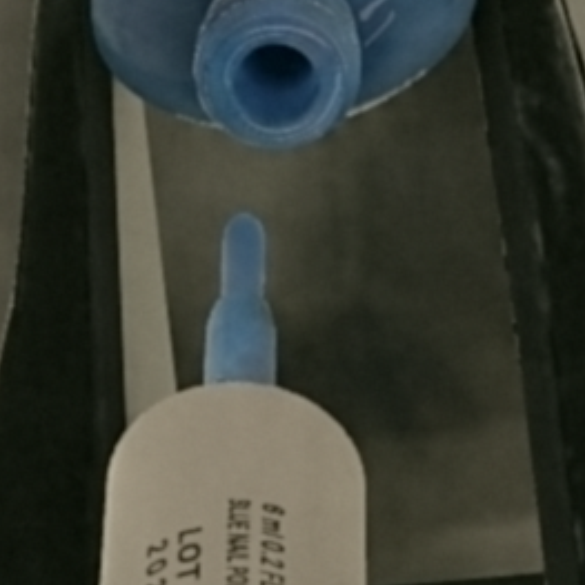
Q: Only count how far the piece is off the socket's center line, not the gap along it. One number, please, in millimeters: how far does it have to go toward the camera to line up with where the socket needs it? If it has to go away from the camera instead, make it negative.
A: +9.9 mm
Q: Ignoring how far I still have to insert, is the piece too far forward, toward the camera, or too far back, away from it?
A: It's too far back.
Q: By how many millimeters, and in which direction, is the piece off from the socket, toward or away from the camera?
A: 9.9 mm away from the camera
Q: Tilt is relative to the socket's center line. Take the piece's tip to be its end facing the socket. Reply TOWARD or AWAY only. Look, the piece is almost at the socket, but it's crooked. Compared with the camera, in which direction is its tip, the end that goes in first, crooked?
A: TOWARD
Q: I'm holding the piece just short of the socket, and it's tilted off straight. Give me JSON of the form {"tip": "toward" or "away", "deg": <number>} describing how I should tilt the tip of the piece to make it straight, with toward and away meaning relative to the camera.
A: {"tip": "away", "deg": 6}
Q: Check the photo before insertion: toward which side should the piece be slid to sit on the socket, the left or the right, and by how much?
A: The right, 1.8 mm
